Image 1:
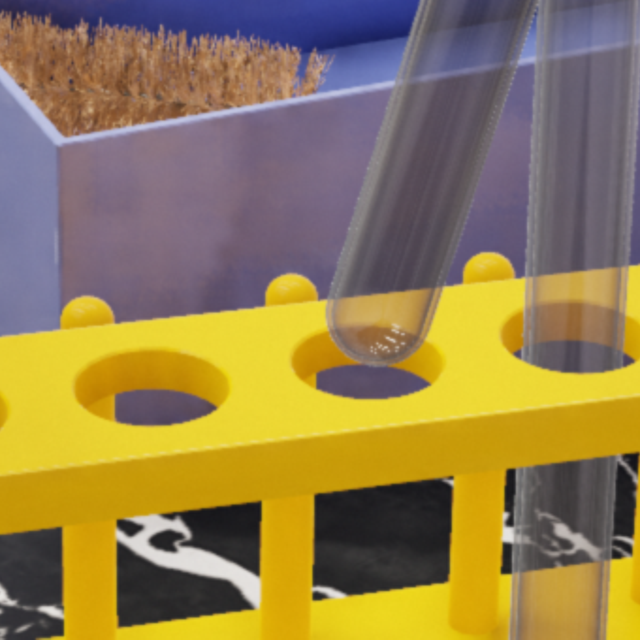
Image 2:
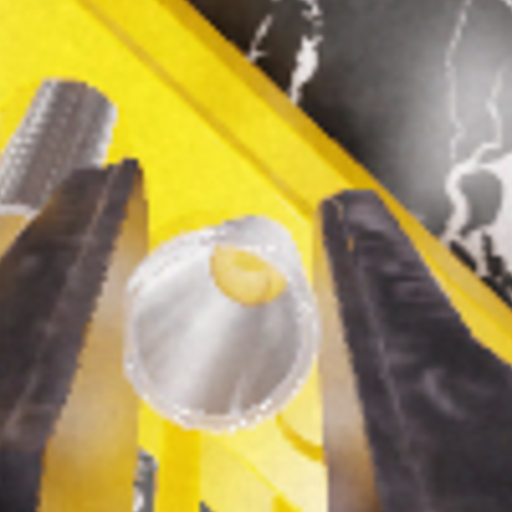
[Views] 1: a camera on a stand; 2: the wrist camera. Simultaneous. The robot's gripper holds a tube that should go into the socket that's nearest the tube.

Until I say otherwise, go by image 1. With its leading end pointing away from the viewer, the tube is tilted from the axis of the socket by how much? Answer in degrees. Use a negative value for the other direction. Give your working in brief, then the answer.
If it were straight, the tube would be seen about 61° from end-on
It's seen about 56° from end-on
Its back end leans 61 - 56 = 5° toward the viewer, so its leading end points away from the viewer
Answer: 5

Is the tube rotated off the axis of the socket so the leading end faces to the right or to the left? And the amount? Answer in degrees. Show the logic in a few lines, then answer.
Leading end at (365, 355)
50 mm back along its center line: (459, 62)
If it were straight, that would be at (374, 34)
The difference has a component of 85.4 px to the right
At about 7.37 px/mm, that's 85.4 / 7.37 = 11.6 mm
Its back end leans asin(11.6 / 50) = 13° that way, so its leading end points to the left
Answer: 13 deg left

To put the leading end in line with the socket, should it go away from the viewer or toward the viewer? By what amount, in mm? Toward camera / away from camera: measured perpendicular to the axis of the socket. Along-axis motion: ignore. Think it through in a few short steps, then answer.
Image 1: leading end at (365, 355), socket at (367, 360)
Image 2: leading end at (252, 262), socket at (203, 276)
Let g be the gap along the axis, d the offset away from image 1's camera, and s the offset to the right in image 1
s ≈ -0.3 mm
In image 1 it looks 0.7 mm out along the axis: 0.87 g + 0.49 d = 0.7
In image 2 it looks 7.8 mm across the axis (right is positive): -0.84 d - 0.54 s = 7.8
Solving: g = 5.9 mm, d = -9.1 mm
Answer: 9.1 mm away

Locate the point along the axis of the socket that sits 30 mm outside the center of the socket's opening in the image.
(373, 175)

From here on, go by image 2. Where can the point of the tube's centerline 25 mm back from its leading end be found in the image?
(249, 268)

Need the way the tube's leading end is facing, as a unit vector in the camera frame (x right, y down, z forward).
[0.00, 0.03, 1.00]

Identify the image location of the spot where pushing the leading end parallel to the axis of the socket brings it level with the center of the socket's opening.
(252, 252)

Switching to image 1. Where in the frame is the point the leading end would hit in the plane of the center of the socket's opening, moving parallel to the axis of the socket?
(364, 390)

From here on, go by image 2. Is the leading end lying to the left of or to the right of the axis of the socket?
Right

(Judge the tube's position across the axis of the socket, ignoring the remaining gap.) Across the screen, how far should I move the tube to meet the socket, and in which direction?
8.0 mm to the left

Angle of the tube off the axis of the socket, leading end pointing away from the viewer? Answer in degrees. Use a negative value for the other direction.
14

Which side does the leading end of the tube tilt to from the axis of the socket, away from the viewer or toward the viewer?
Away

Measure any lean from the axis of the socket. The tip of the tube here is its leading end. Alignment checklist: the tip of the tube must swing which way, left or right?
left

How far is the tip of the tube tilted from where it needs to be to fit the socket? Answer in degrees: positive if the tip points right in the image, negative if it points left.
+2°
